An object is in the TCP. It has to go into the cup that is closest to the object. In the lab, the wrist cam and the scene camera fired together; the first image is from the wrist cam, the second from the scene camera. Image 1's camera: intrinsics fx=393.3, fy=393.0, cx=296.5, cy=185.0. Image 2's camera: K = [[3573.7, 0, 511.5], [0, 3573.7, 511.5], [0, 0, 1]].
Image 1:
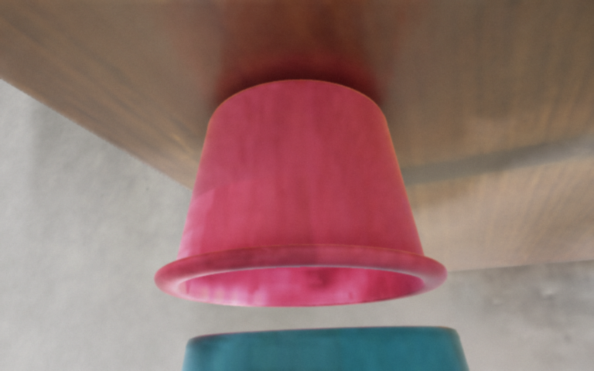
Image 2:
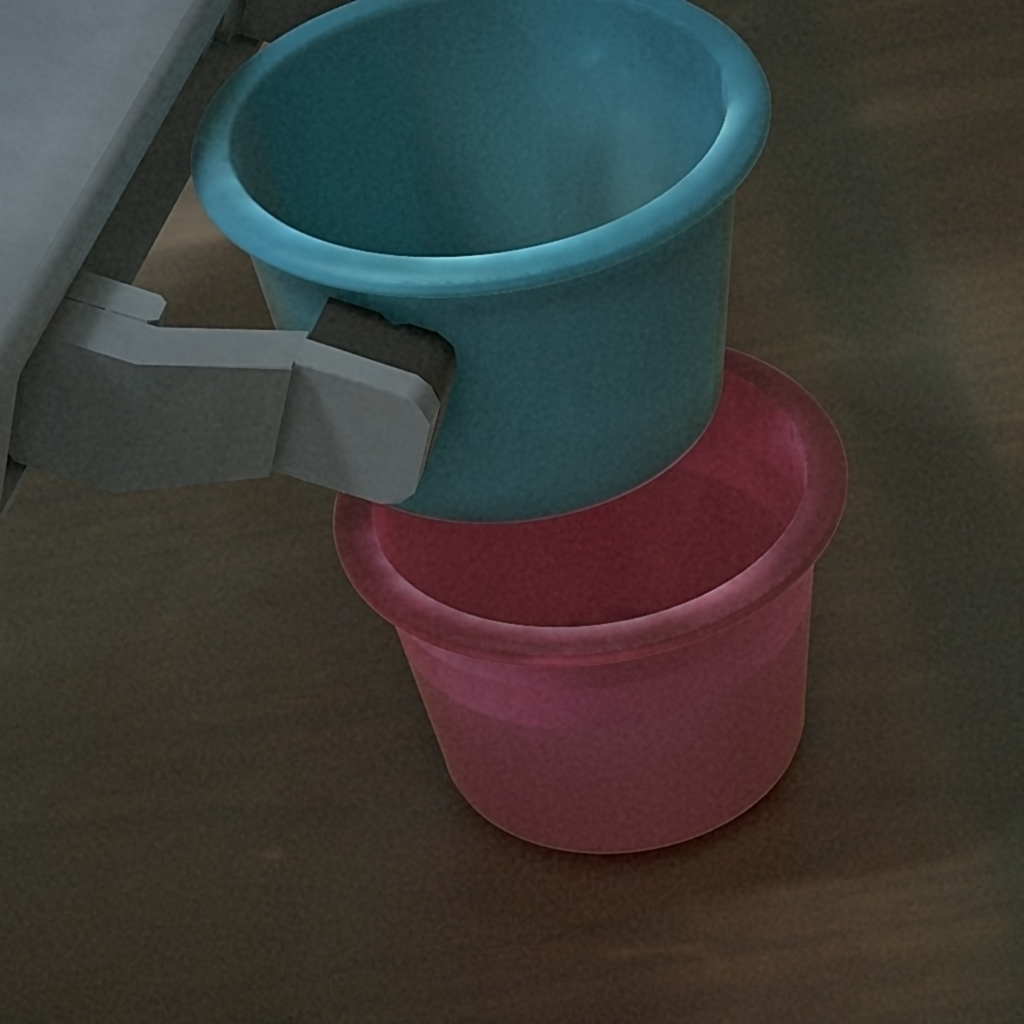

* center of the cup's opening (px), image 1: (300, 292)
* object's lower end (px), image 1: (320, 333)
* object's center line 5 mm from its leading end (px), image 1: (321, 358)
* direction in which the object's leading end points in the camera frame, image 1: [-0.03, -0.92, 0.38]
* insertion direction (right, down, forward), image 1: [-0.02, -0.92, 0.40]
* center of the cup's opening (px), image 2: (587, 480)
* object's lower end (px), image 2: (516, 398)
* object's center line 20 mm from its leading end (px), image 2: (500, 278)
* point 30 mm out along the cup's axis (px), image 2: (560, 302)
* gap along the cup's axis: 10.3 mm
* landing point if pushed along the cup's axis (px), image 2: (525, 458)
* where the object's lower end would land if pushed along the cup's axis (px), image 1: (318, 285)

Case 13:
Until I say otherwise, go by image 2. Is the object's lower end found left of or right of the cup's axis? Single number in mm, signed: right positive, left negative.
-7.9

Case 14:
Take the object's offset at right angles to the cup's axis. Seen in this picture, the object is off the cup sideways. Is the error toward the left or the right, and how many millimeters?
Toward the left, 7.9 mm

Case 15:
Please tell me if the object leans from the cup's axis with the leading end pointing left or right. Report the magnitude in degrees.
1° left

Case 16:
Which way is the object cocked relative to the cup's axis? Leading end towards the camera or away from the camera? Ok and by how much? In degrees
1° towards

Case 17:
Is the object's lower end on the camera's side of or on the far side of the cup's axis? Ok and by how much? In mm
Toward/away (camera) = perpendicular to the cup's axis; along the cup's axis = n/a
7.2 mm to the far side

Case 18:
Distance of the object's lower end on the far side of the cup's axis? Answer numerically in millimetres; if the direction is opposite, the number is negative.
7.2
